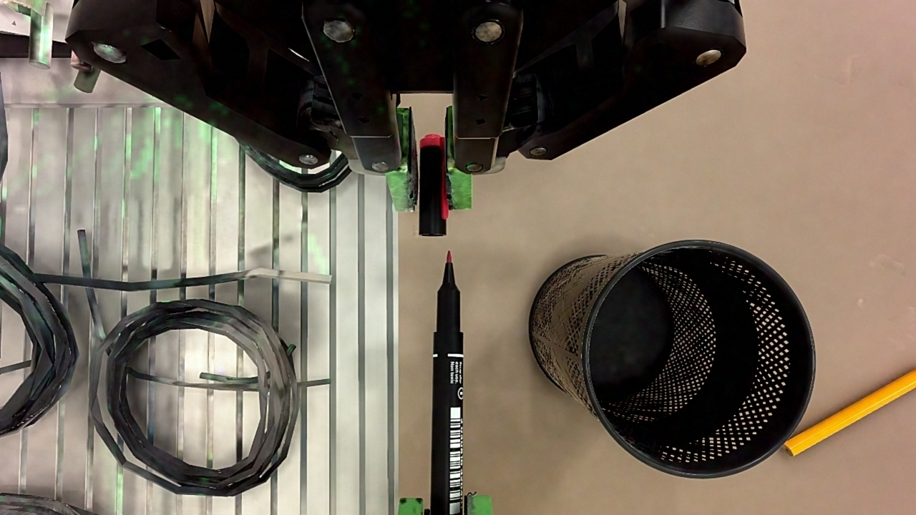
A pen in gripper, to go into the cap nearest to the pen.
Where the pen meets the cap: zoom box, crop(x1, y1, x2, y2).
crop(390, 190, 510, 310)
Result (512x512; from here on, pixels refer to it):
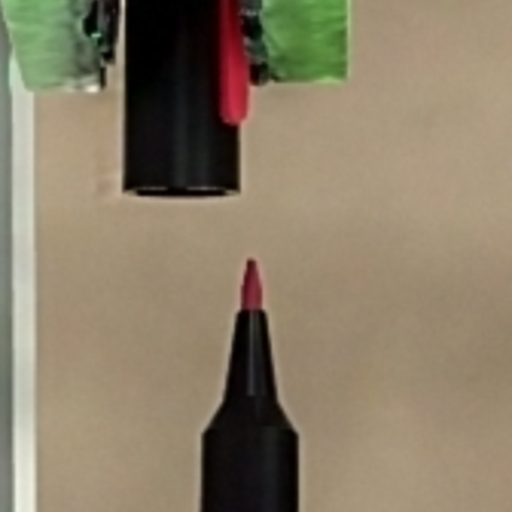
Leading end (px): (252, 258)
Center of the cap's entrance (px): (181, 193)
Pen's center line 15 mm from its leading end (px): (250, 424)
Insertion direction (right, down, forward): [0.00, -1.00, 0.04]
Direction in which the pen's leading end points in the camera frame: [0.00, -0.96, 0.28]
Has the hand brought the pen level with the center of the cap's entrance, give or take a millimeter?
No
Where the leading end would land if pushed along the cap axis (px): (252, 189)
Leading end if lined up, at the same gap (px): (181, 260)
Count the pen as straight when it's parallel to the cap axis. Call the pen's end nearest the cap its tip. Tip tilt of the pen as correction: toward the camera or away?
As correction, the tip should be tilted 13.8° toward the camera.
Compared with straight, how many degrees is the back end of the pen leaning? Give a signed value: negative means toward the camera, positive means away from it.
-13.8°
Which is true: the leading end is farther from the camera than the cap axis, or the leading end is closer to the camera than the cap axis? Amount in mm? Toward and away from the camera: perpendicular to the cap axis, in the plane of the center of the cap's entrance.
Unclear from this view: somewhere between 13.0 mm closer and 1.0 mm closer. I'd look again from closer, or from another side.
